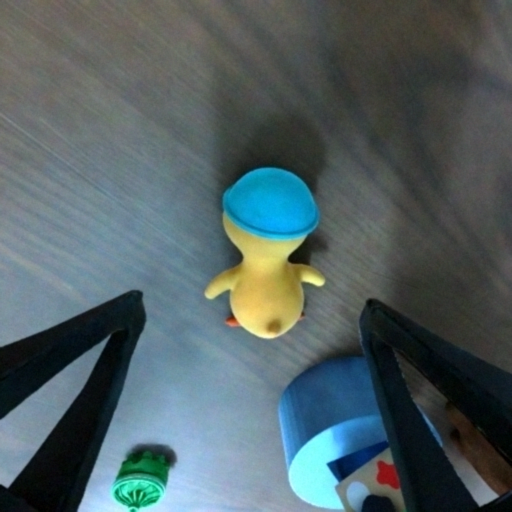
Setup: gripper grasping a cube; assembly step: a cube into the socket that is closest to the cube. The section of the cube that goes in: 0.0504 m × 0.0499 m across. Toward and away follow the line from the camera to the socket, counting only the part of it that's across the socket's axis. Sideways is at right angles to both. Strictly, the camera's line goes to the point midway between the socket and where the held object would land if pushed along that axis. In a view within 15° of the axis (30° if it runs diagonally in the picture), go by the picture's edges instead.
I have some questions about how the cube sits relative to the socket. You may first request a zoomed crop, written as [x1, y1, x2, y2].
[270, 362, 420, 512]
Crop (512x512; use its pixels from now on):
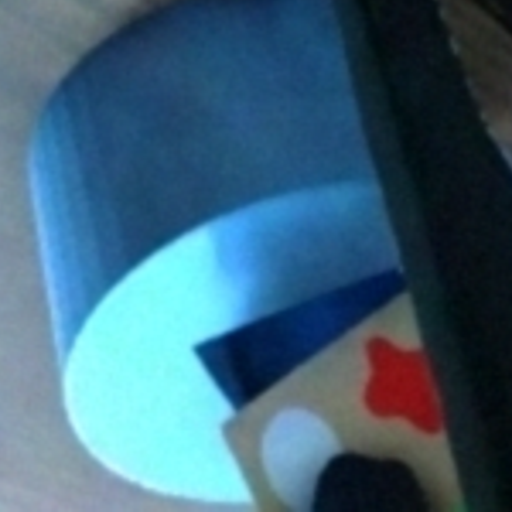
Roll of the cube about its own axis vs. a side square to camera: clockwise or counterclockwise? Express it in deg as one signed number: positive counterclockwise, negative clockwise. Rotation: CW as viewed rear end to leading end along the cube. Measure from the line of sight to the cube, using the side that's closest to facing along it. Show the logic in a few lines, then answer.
Across its leading end, its midline runs from [250, 472] to [427, 340]
Square to the camera, that would run from [251, 473] to [427, 339]
So it's rolled about 1° clockwise
=> -1
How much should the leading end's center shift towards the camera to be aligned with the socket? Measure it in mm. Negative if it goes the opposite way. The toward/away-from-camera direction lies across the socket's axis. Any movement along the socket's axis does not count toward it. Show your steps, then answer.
Leading end at [340, 405], socket at [327, 362]
Gap along the axis ≈ 7.7 mm
Pushed straight in, it lands at [323, 364]
Its miss has a component of 0.8 px farther from the camera
Scale that way ≈ 2.44 px/mm
Offset = 0.8 / 2.44 = 0.3 mm
=> 0.3
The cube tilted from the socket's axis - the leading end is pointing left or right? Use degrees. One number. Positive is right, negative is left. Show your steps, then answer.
Leading end at [340, 405]
10 mm back along its center line: [373, 458]
If it were straight, that would be at [364, 463]
The difference has a component of 10.6 px right
At about 4.75 px/mm, that's 10.6 / 4.75 = 2.2 mm
Its rear end leans asin(2.2 / 10) = 13° that way, so its leading end points left
=> -13
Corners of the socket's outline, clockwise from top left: [187, 345], [403, 263], [458, 377], [260, 448]
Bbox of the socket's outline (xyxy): [187, 263, 458, 448]
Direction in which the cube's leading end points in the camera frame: [-0.27, -0.27, 0.92]
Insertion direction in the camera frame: [-0.07, -0.37, 0.93]
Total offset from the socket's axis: 1.0 mm
